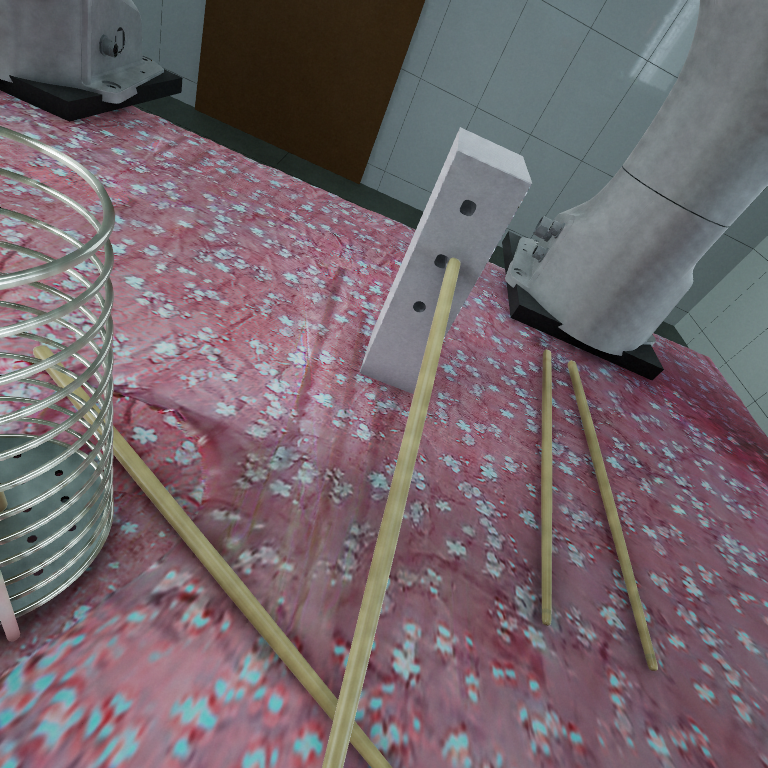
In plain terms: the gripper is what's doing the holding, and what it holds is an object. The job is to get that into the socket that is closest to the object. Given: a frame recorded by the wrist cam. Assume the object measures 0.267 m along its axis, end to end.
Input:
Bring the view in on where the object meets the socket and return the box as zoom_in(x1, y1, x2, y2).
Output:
zoom_in(410, 190, 510, 290)
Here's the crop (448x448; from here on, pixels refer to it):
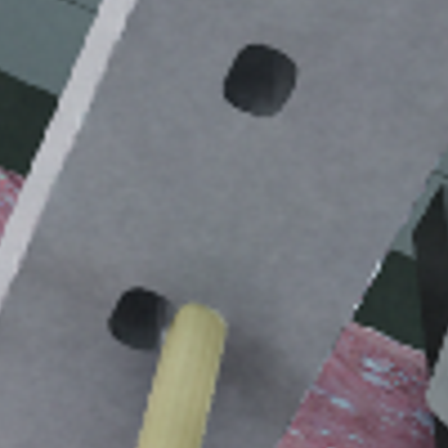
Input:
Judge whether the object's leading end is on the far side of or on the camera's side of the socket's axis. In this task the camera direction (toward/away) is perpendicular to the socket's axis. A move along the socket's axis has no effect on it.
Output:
Camera's side
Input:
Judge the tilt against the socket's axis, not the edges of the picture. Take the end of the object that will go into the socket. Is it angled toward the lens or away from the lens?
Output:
Toward the lens
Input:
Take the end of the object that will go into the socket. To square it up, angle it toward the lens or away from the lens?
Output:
Away from the lens
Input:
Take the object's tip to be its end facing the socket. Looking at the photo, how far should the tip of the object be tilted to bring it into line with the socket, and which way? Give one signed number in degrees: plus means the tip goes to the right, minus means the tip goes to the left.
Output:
-5°
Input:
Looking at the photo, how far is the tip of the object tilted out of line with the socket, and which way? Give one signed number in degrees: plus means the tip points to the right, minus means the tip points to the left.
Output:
5°
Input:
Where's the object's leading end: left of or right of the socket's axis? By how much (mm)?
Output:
Right, 7.1 mm
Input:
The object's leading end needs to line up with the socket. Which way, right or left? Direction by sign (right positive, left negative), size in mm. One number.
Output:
-7.1
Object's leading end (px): (199, 318)
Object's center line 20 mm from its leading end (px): (173, 425)
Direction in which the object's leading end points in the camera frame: [0.24, -0.79, 0.57]
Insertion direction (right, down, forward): [0.15, -0.62, 0.77]
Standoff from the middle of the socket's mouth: 3.2 mm
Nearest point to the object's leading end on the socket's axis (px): (141, 330)
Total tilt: 16 degrees
